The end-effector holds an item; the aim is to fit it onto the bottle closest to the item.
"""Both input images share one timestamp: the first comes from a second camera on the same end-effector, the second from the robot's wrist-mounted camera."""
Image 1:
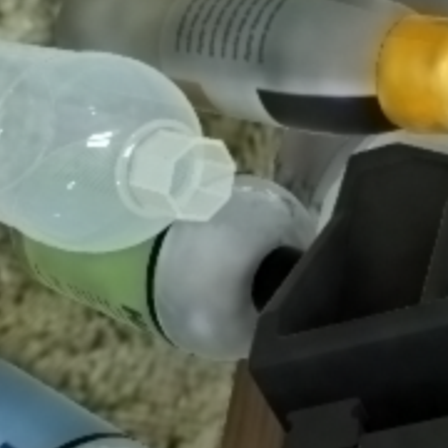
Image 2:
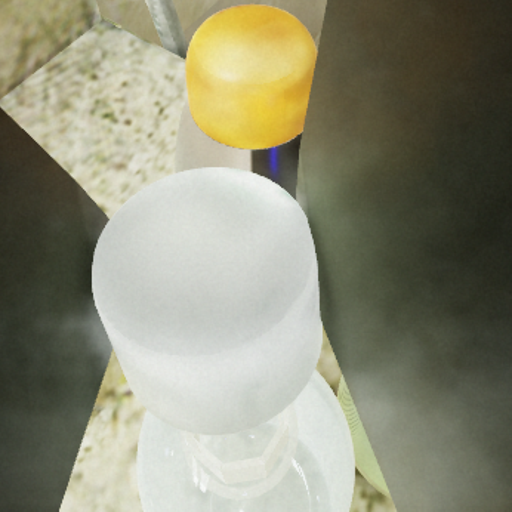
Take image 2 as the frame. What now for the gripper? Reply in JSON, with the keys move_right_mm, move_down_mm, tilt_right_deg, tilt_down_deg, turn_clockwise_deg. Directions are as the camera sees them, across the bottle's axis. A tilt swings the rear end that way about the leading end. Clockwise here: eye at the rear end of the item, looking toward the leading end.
{"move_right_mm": -1.1, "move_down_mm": -2.7, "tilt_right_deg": 3, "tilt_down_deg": 10, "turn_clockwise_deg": 0}
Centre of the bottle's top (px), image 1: (201, 179)
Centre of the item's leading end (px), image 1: (355, 233)
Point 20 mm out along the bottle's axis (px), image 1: (252, 193)
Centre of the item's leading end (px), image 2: (220, 327)
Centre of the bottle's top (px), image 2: (235, 409)
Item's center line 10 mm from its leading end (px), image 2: (211, 287)
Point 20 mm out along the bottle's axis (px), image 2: (229, 382)
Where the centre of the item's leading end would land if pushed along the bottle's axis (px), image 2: (240, 423)
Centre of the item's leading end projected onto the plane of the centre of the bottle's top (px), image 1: (195, 188)

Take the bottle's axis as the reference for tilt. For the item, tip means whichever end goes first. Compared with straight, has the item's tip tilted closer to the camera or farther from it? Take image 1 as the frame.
Closer to the camera.

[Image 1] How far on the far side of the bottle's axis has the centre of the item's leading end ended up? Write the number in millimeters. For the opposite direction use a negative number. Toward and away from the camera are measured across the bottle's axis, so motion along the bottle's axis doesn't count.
-1.1

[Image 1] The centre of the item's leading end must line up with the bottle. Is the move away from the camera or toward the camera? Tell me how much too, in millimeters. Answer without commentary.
1.1 mm away
